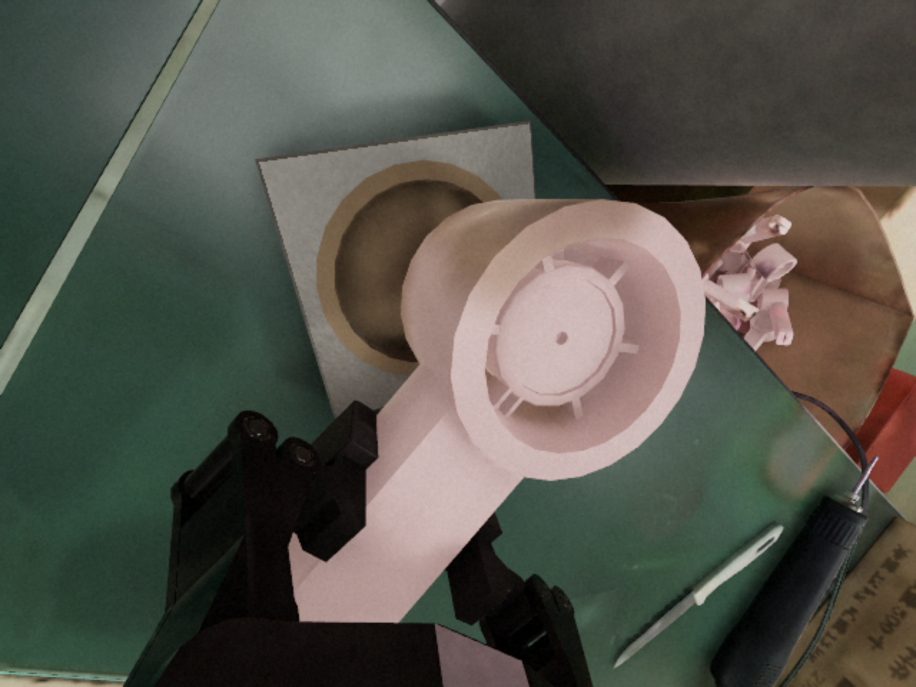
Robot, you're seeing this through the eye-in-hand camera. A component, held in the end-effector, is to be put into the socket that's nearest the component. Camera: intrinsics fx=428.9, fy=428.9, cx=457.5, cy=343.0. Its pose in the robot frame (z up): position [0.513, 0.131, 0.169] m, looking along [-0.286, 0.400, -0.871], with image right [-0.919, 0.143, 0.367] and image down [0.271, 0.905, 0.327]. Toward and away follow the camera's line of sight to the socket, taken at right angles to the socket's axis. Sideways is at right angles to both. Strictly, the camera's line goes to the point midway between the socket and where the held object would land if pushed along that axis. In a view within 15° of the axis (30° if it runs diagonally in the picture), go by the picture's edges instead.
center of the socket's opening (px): (429, 277)
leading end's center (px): (496, 302)
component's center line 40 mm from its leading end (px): (568, 342)
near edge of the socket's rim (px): (345, 229)
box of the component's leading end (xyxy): [400, 200, 580, 392]
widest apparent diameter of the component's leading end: 198 px
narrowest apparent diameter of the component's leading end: 174 px
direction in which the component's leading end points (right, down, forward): [-0.32, -0.30, 0.90]
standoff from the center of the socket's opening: 30.0 mm
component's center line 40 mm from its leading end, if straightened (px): (575, 346)
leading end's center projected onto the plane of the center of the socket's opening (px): (460, 283)
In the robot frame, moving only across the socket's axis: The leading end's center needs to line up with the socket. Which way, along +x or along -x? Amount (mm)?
+x, 11.5 mm
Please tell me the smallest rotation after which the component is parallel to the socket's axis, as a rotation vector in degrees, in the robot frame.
[-2, -2, 0]
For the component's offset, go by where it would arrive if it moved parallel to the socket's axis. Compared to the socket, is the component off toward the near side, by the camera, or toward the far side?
Toward the far side, 11.9 mm.
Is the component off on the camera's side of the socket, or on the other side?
the other side
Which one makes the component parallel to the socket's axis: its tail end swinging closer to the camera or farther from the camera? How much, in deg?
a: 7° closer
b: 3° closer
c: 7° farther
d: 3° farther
d
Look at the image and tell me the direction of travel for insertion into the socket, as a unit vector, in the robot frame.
[0.00, 0.00, -1.00]
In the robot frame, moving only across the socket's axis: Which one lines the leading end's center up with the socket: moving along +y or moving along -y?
-y
